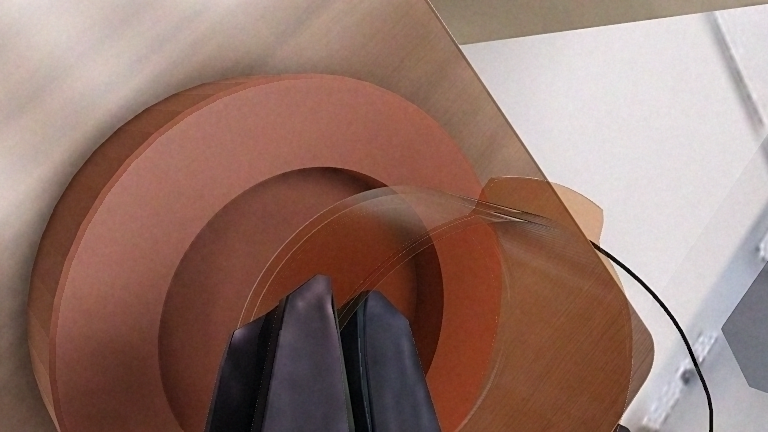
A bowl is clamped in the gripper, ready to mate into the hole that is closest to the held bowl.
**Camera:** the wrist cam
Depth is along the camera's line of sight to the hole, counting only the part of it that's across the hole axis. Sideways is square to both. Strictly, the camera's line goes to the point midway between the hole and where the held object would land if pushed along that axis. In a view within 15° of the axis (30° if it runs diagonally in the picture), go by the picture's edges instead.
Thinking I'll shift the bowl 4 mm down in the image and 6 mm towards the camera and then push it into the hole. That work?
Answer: Not yet. Swing the bowl's tail end 6.0° up in the image, pivoting on its leading end. Then make that move, and guide it straight in.
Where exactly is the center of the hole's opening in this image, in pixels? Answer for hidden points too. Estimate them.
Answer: (317, 325)
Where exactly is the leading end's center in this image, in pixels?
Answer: (384, 341)
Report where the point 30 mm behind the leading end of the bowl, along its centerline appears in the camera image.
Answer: (455, 394)
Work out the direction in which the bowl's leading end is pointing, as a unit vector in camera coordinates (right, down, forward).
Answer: [-0.49, -0.23, 0.84]
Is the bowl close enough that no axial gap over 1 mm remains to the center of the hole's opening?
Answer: No
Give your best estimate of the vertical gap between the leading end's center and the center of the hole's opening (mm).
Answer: 21 mm
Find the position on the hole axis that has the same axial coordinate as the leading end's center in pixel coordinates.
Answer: (358, 348)
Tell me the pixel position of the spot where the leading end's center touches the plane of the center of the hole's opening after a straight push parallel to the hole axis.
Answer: (342, 319)
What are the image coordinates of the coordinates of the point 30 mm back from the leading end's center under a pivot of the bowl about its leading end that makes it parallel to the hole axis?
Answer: (462, 381)
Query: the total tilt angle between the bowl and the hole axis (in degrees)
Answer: 6.0°
